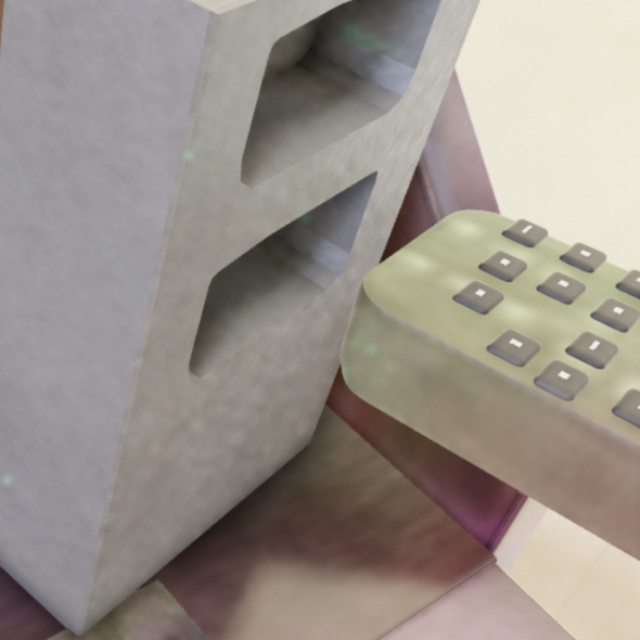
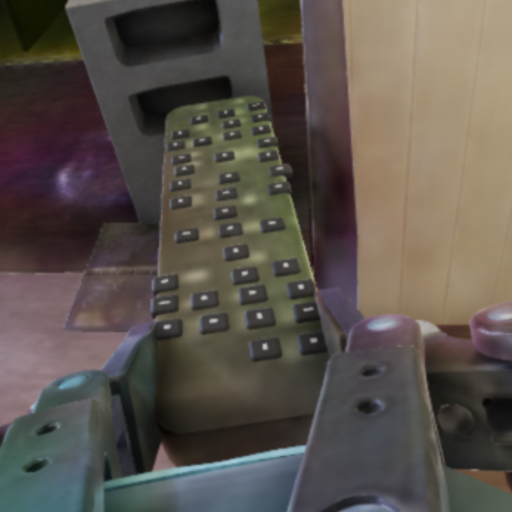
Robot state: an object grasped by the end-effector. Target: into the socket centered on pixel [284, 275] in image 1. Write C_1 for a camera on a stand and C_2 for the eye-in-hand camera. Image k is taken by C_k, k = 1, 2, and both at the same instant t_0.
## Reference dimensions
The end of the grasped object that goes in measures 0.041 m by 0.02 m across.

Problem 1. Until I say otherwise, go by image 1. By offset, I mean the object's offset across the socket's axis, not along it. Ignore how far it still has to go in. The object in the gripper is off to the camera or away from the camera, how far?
Away from the camera, 12 mm.
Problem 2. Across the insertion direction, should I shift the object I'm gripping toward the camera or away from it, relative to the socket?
I should shift it toward the camera.
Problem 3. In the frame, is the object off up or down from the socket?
up
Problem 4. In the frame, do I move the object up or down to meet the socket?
down
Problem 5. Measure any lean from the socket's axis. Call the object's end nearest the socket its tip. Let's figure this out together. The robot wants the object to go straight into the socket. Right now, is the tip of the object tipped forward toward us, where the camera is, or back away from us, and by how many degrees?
Back away from us, 2 degrees.
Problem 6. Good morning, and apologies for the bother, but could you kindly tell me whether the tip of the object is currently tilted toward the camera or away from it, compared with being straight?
Away
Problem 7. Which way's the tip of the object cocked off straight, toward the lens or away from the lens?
Away
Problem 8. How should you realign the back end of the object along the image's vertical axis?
Tilt it down
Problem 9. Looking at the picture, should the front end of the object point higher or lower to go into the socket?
higher
